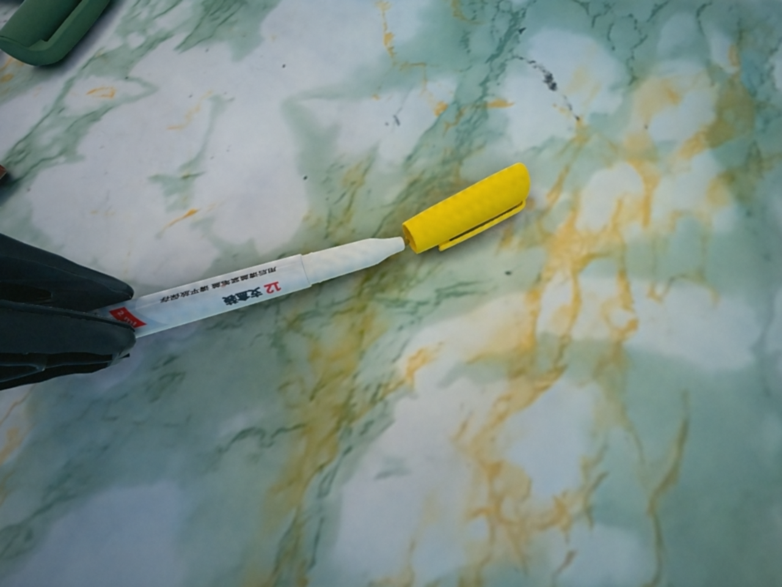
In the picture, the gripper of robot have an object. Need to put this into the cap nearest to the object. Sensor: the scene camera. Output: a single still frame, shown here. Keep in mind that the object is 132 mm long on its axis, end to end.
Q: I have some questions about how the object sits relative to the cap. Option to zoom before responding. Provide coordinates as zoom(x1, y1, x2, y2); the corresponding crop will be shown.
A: zoom(330, 170, 460, 300)
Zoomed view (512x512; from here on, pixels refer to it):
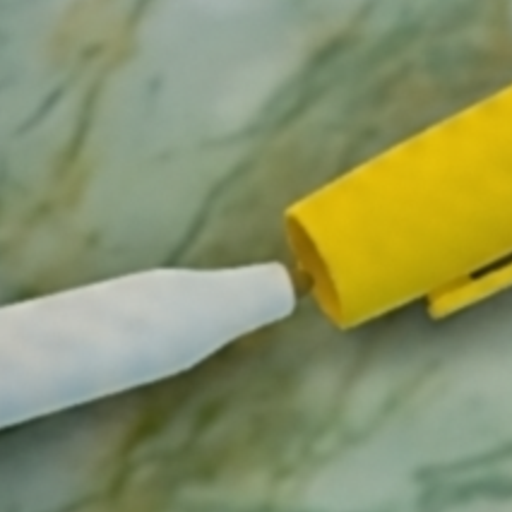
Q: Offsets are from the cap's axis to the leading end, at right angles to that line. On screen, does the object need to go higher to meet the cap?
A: Yes
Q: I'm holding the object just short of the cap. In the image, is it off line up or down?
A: down
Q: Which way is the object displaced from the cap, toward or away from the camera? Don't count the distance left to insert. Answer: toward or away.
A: toward
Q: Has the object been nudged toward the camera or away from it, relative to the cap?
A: Toward it
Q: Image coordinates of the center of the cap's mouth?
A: (314, 270)
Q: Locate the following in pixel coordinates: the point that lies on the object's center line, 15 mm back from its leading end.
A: (132, 330)
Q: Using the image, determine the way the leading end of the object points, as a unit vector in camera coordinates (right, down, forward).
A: [0.95, -0.29, 0.15]
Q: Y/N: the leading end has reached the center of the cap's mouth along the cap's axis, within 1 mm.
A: yes
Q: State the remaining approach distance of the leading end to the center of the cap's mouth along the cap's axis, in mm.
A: 1 mm
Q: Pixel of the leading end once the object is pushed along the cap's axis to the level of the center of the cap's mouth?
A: (321, 275)
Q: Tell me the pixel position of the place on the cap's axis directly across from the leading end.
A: (307, 274)
